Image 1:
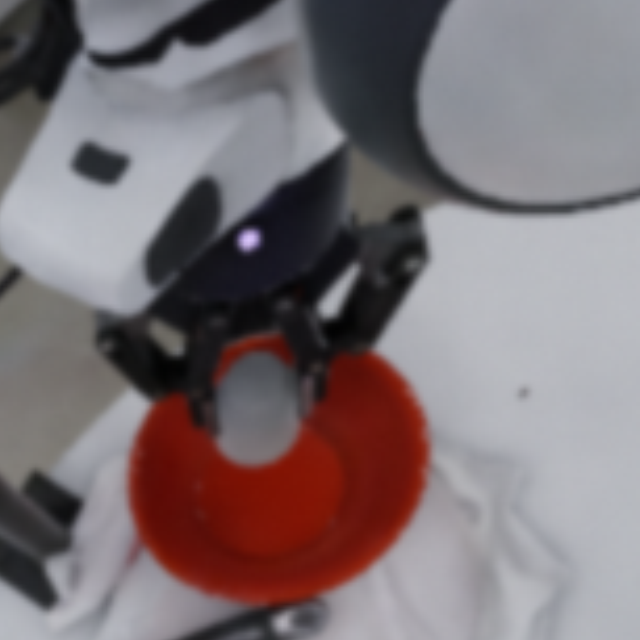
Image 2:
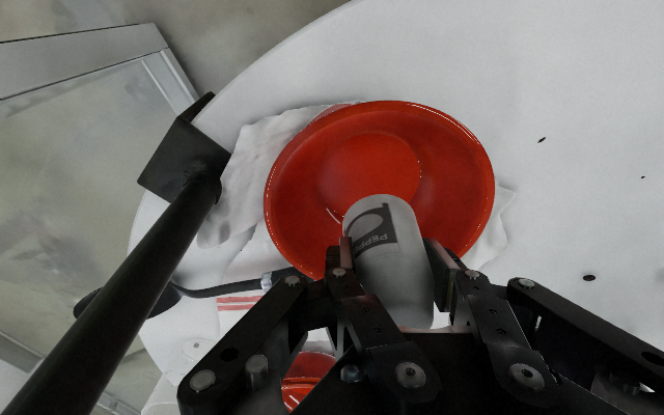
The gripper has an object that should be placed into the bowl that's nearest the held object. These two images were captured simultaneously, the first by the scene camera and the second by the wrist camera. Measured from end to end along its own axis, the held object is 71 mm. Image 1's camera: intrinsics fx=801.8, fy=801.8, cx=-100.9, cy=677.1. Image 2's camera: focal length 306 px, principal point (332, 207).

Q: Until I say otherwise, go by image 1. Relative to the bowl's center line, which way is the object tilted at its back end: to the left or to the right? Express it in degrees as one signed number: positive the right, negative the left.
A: 0
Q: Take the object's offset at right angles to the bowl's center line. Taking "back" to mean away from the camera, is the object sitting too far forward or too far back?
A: too far back
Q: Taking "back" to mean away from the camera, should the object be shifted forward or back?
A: forward
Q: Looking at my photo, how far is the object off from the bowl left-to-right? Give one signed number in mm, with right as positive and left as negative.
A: -4.9 mm
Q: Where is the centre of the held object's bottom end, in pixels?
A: (256, 427)
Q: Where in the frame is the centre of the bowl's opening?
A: (268, 467)
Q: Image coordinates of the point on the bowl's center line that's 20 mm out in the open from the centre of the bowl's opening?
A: (267, 458)
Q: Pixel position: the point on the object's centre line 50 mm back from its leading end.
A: (255, 394)
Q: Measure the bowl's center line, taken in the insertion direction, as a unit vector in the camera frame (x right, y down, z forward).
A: [0.42, 0.04, 0.91]
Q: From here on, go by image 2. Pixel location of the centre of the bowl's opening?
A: (377, 216)
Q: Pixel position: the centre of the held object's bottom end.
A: (378, 225)
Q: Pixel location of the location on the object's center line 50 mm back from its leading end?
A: (392, 287)
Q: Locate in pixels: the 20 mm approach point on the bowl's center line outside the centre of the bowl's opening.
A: (380, 234)
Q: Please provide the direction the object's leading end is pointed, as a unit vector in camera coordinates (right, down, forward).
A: [0.00, -0.55, 0.84]
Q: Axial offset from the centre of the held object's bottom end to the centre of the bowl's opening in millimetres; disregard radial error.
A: 30.2 mm
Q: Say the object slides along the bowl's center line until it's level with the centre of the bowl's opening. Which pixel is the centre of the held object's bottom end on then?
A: (373, 198)
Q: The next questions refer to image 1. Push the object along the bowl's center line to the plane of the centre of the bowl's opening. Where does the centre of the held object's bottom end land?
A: (257, 443)
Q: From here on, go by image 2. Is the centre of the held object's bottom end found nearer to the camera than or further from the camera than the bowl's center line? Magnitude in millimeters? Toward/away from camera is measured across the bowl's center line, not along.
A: nearer, 16.2 mm
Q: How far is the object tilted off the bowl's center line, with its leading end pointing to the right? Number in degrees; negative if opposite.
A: -1
